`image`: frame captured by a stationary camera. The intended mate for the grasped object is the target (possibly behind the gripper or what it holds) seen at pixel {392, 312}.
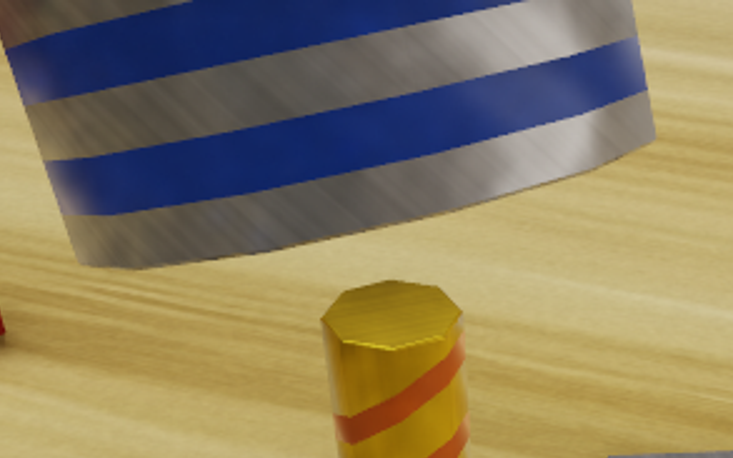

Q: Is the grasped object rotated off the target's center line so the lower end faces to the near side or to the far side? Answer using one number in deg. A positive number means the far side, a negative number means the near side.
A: -20
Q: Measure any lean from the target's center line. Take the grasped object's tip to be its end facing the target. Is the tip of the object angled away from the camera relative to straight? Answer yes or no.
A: no
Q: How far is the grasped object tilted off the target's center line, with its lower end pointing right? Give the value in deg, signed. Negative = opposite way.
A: 9
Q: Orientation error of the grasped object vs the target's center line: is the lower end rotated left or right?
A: right
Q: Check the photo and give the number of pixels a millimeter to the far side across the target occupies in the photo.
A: 5.8
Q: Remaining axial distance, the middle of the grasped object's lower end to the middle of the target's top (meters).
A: 0.0109 m
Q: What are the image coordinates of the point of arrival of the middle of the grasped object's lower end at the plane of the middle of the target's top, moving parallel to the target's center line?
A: (386, 312)
